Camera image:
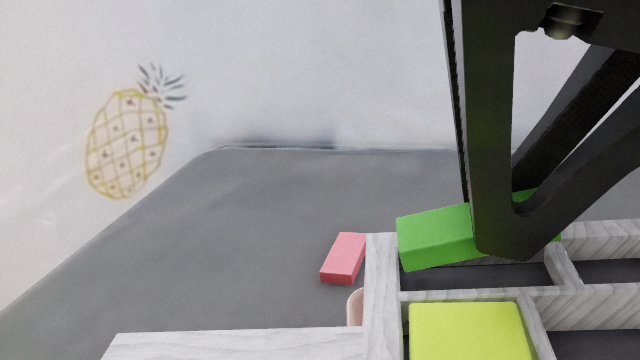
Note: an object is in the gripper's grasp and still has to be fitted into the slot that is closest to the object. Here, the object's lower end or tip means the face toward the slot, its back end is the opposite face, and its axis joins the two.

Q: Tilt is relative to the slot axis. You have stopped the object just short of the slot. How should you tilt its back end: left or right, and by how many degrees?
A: Right, 10°
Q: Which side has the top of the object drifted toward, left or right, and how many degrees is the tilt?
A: Left, 10°
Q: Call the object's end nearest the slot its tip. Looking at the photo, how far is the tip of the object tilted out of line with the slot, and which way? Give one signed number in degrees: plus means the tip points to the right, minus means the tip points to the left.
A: 10°
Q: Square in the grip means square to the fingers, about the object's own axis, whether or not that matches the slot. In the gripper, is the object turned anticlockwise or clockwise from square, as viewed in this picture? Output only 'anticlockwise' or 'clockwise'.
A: anticlockwise
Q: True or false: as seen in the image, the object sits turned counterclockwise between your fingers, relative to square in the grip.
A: True
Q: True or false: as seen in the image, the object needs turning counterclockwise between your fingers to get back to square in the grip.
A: False
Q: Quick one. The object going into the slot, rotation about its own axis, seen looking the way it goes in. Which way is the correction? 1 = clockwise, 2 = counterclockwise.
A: 1
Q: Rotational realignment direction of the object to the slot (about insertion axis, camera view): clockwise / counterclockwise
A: clockwise
